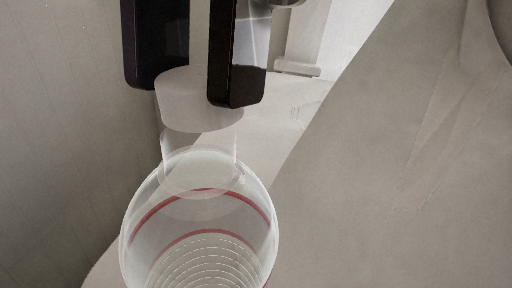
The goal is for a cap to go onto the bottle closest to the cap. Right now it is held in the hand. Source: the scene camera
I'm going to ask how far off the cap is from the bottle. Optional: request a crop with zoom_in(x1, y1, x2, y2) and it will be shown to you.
zoom_in(100, 60, 280, 240)
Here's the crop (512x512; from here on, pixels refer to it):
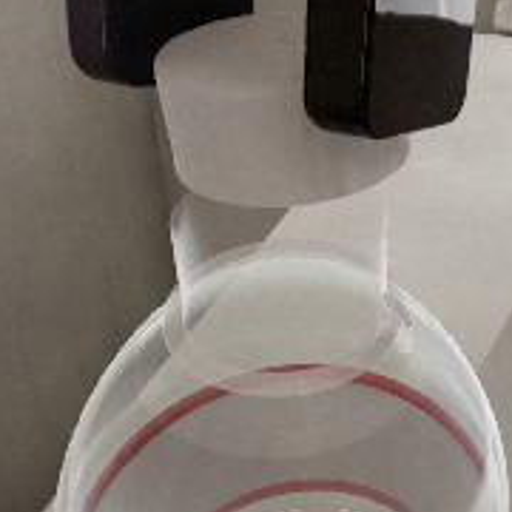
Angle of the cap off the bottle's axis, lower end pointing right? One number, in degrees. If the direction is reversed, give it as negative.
6
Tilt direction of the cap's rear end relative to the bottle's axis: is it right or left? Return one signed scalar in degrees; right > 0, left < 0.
-6
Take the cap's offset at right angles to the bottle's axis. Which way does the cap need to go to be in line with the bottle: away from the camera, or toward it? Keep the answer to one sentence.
It needs to go toward the camera.
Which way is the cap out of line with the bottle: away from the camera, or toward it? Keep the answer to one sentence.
It is out of line away from the camera.
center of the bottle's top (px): (287, 301)
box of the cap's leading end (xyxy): [176, 104, 410, 207]
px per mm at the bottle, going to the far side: 5.1
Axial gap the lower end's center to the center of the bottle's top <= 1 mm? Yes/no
no
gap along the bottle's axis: 1.66 cm
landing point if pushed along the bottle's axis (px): (299, 262)
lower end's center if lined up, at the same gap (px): (282, 182)
